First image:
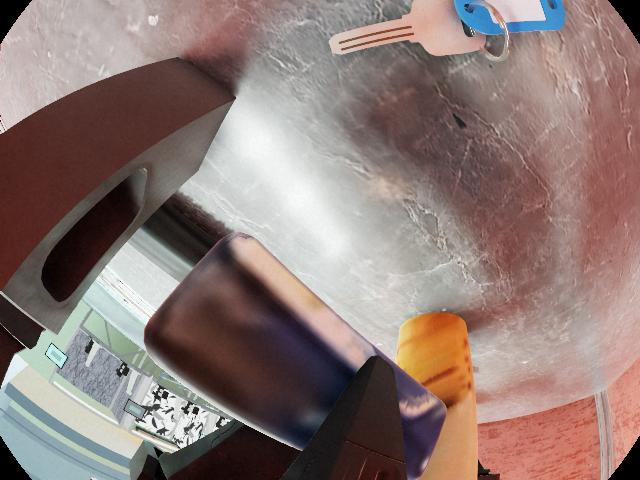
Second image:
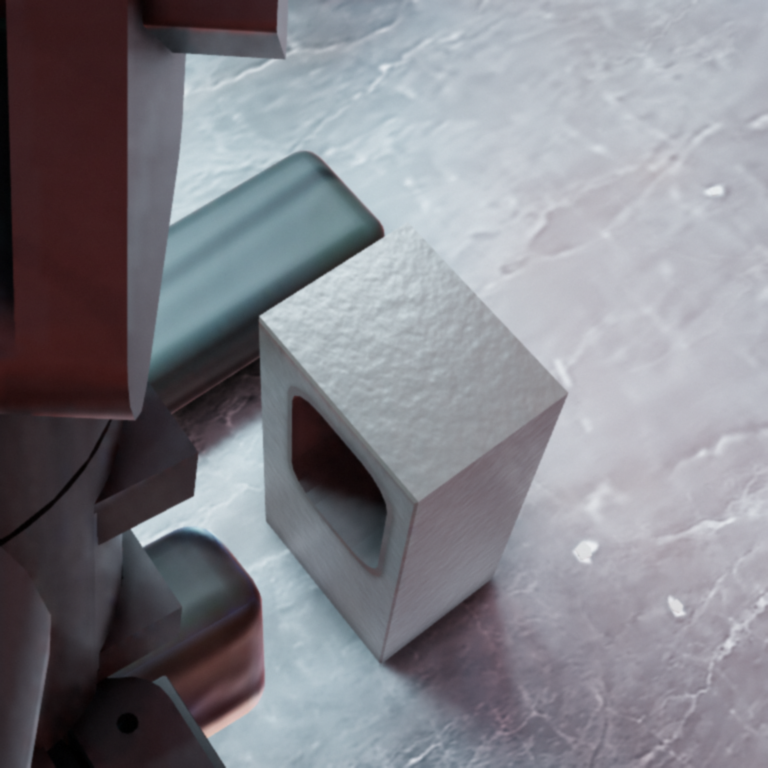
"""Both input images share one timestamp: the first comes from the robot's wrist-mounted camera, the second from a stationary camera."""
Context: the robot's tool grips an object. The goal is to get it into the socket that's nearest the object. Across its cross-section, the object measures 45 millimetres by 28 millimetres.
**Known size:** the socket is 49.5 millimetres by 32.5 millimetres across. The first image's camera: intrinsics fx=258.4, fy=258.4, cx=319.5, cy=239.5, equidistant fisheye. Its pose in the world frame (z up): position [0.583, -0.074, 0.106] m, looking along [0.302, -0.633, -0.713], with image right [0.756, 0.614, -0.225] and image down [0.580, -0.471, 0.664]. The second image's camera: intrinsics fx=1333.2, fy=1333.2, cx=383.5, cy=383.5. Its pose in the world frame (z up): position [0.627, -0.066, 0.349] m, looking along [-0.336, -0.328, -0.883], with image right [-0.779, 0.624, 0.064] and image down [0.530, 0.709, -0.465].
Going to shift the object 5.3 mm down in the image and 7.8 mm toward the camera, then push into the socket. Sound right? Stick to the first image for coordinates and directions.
Not yet. That move goes the wrong way. Tilt the object's tail end 9 degrees up in the image, pivoting on its leading end. Roll it 13 degrees clockwise, as seen from its tail end. Shift the object 5.3 mm down in the image and 7.8 mm away from the camera. Then slide it straight in.

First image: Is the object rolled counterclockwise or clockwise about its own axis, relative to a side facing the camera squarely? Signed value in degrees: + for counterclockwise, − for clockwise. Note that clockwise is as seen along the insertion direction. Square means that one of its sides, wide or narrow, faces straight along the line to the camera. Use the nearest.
-10

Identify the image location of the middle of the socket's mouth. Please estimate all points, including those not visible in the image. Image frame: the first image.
(98, 234)

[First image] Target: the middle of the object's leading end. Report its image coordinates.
(183, 280)

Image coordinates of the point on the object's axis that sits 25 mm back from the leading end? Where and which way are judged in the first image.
(247, 336)

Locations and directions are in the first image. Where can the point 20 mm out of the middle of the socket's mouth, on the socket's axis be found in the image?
(143, 272)

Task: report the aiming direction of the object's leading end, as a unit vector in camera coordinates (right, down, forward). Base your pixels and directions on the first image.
[-0.68, -0.69, -0.24]

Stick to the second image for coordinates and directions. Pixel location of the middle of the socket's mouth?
(336, 485)

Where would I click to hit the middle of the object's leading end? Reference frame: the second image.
(242, 606)

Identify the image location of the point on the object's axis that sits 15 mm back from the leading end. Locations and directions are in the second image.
(180, 641)

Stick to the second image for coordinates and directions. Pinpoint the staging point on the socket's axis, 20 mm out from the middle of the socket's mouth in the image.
(262, 537)

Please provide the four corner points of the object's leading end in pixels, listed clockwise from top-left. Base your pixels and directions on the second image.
(211, 519), (267, 589), (270, 687), (219, 620)

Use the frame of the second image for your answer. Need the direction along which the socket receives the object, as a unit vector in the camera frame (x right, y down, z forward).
[0.78, -0.53, 0.34]

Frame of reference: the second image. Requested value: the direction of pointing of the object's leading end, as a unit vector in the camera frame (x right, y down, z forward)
[0.80, -0.42, 0.43]

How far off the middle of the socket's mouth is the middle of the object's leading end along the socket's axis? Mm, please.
32.2 mm

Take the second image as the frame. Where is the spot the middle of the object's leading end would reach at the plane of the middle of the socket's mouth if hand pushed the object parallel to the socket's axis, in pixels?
(361, 520)

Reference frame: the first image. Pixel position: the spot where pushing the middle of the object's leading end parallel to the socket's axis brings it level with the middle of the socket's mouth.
(101, 214)

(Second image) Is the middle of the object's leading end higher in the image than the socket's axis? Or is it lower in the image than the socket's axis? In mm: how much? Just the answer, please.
Lower, 9.4 mm

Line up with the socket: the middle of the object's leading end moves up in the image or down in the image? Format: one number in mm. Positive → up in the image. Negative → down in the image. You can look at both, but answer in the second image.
9.4
